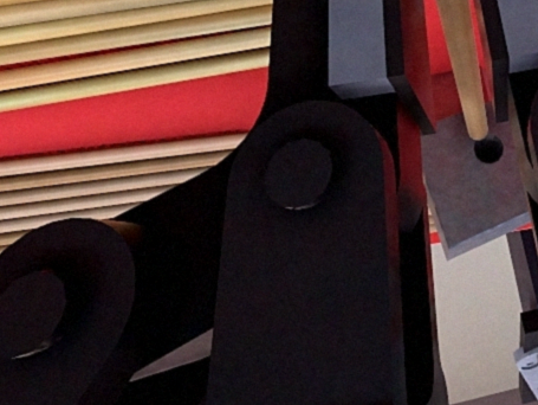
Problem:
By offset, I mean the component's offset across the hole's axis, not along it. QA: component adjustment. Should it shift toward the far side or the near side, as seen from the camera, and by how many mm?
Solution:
Near side, 4.2 mm

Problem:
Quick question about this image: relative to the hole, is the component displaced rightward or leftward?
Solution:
It's displaced leftward.

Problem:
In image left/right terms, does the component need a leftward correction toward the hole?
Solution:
No

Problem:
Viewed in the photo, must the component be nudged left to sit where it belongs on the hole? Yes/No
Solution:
No

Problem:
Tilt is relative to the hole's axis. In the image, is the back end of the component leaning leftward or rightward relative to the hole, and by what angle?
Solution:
Leftward, 8°

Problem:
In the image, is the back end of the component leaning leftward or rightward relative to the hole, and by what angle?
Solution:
Leftward, 8°

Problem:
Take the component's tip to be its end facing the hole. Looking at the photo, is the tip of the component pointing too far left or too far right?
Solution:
It's pointing too far right.
